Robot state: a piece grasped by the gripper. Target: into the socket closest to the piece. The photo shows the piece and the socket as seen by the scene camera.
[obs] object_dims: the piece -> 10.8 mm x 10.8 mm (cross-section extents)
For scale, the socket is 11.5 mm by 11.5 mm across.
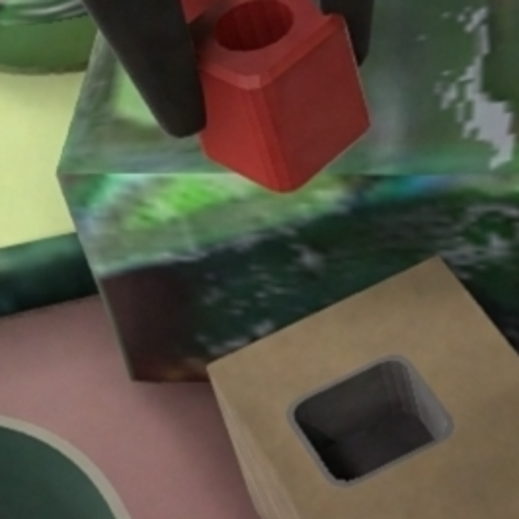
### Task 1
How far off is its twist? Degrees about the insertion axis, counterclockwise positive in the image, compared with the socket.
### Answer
+21
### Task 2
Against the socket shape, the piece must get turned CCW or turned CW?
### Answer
CW
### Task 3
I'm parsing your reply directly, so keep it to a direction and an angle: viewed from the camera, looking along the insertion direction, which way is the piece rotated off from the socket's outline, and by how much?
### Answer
counterclockwise 21°
